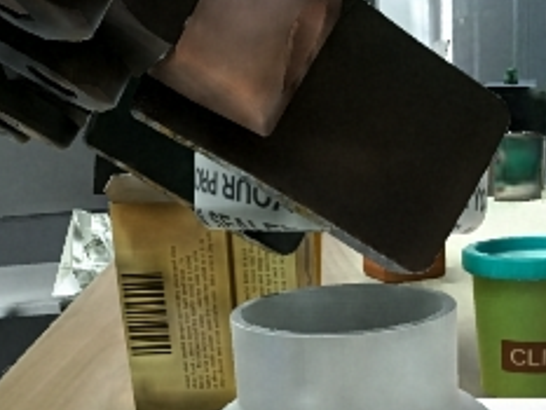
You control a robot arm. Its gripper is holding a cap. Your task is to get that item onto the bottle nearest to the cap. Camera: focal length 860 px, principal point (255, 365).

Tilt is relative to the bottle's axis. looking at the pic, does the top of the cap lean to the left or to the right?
right
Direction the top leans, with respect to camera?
Away from the camera.
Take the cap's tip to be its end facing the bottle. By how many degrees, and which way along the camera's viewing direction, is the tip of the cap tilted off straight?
8.8° toward the camera
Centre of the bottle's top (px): (341, 305)
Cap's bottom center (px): (337, 231)
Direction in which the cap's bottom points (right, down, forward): [-0.02, 0.99, 0.15]
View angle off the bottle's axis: 76.9°
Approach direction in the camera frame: [0.08, 0.95, 0.29]
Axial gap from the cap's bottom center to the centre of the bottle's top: 0.011 m
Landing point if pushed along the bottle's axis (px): (341, 305)
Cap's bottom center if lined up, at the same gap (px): (337, 231)
